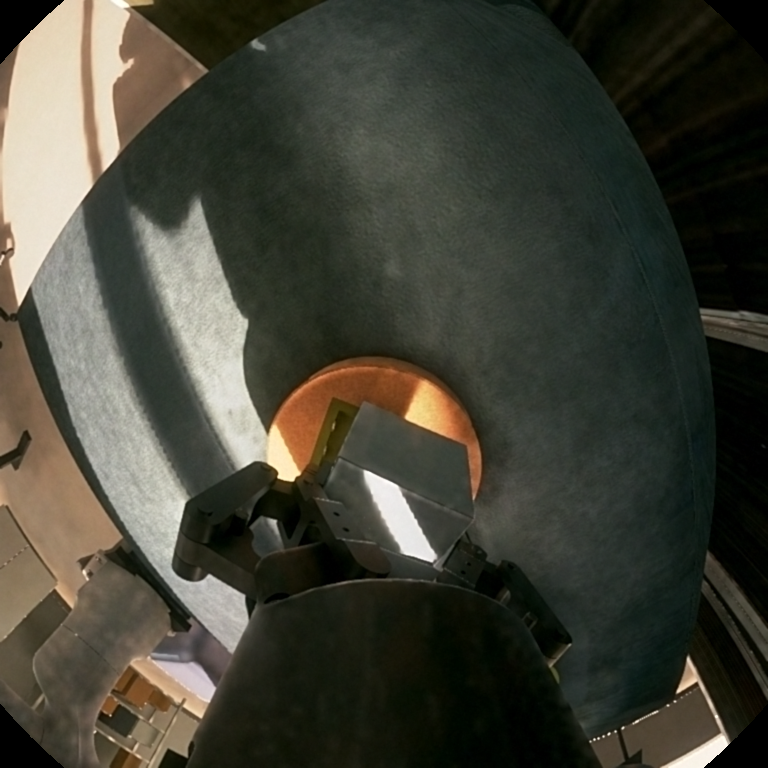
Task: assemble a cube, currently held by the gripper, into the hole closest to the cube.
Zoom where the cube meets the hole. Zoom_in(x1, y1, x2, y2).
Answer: zoom_in(240, 240, 580, 580)
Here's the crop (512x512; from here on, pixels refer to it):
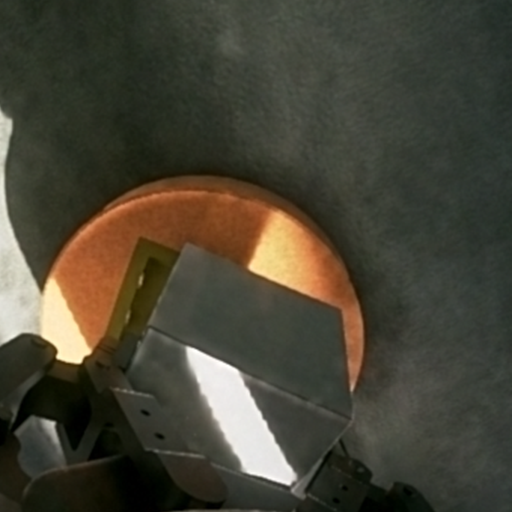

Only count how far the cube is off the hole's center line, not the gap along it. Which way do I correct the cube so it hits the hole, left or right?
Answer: left

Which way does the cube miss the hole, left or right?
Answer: right

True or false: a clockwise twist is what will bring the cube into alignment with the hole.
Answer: False

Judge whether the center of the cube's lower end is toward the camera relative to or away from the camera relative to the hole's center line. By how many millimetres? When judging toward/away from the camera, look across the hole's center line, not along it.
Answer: Toward, 20 mm

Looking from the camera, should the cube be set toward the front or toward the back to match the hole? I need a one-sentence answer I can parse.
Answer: It should be set toward the back.

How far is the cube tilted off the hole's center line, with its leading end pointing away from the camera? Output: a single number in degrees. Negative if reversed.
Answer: -1.4

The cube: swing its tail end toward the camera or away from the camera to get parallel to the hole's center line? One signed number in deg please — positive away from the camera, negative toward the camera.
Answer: -1.4

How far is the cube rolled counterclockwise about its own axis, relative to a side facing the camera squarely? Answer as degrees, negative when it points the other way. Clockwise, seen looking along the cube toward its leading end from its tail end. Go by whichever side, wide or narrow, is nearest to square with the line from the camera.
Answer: -16.5

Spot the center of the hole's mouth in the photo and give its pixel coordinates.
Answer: (196, 351)

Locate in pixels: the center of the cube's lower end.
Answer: (230, 344)

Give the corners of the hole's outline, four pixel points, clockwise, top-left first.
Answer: (148, 255), (299, 315), (237, 432), (104, 380)

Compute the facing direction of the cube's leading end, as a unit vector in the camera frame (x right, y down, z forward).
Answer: [0.10, -0.28, 0.95]

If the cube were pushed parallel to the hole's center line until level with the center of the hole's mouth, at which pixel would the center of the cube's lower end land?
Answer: (234, 322)

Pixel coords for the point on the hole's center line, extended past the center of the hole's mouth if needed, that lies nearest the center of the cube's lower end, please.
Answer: (189, 375)
